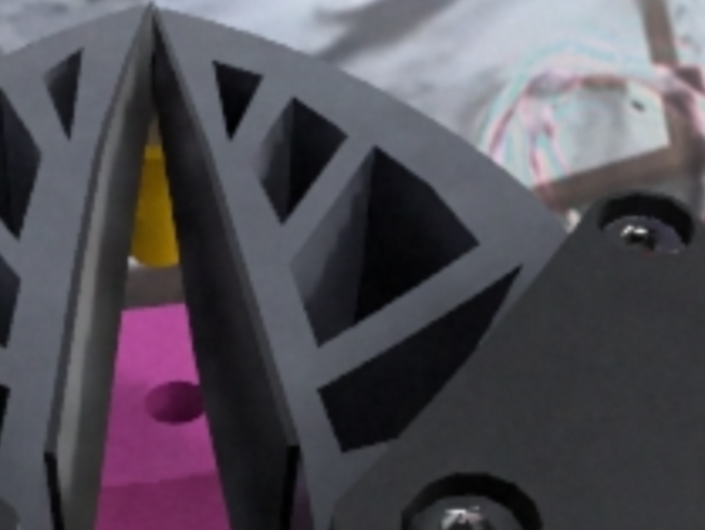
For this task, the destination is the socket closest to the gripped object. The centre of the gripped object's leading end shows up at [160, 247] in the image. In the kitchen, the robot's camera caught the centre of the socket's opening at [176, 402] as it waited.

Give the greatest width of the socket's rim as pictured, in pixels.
66 px
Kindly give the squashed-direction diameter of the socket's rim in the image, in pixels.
43 px
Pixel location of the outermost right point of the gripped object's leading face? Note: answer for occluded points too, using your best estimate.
[193, 244]
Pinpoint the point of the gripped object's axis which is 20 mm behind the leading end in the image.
[151, 110]
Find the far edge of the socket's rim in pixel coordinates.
[175, 381]
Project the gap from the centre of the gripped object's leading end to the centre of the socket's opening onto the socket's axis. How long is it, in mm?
31 mm
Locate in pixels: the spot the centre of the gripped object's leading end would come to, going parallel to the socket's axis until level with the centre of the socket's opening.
[174, 425]
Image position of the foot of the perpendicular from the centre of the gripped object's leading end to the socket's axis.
[163, 225]
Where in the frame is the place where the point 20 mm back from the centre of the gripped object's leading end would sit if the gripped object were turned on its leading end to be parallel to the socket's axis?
[148, 105]
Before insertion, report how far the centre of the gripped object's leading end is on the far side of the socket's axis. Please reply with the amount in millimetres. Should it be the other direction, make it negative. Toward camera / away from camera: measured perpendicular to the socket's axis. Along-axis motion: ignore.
-5
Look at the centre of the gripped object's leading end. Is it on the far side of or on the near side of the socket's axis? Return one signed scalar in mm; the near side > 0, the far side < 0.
5
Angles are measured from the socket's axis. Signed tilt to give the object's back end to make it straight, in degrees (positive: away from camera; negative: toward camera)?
+4°
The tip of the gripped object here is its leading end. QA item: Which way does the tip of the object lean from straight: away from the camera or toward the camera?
The tip leans 4° away from the camera.
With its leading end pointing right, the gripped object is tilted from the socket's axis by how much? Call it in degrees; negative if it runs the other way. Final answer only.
-1
